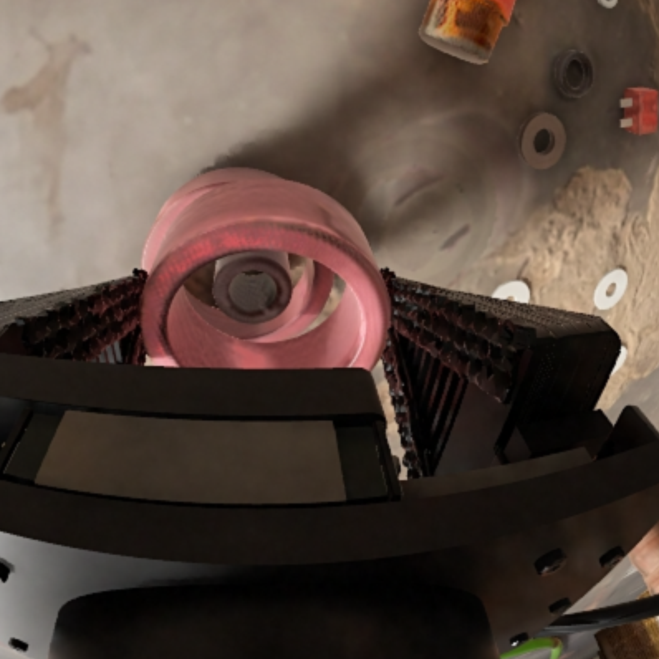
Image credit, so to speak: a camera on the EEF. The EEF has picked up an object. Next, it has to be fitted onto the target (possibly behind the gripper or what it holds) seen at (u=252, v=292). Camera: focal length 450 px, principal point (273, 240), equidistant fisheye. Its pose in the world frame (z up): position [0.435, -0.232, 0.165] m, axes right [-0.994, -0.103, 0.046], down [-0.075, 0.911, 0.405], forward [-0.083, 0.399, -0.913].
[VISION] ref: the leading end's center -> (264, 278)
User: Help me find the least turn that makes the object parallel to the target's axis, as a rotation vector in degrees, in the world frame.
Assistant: [5, -1, 0]

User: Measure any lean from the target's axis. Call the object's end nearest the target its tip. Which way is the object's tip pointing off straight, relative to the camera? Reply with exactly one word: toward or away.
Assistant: toward

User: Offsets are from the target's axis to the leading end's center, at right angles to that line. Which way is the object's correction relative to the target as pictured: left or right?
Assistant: Left

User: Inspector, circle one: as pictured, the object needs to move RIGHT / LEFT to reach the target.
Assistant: Left

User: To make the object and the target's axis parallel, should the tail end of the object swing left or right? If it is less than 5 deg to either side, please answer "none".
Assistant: none

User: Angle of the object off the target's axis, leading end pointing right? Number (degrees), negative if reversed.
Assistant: 1.4

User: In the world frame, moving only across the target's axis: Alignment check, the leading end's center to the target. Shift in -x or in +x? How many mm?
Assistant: 2.9 mm +x

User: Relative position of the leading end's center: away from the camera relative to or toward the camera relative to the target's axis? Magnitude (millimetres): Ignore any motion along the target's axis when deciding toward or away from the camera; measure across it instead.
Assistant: 9.7 mm toward

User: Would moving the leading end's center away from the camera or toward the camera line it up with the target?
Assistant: away

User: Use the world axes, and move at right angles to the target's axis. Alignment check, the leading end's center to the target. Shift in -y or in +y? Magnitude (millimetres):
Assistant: 10.1 mm +y

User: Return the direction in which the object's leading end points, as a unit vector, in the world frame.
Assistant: [-0.02, -0.08, -1.00]

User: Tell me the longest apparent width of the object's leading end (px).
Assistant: 214

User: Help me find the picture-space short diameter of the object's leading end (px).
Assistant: 180

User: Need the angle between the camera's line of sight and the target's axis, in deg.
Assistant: 30.5

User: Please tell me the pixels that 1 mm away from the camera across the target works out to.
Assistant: 2.5

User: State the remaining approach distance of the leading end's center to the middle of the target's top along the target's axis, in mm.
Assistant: 8.1 mm

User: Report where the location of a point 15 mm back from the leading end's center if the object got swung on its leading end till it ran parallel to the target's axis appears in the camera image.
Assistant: (266, 303)

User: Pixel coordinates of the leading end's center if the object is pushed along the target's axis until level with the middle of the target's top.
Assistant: (263, 267)
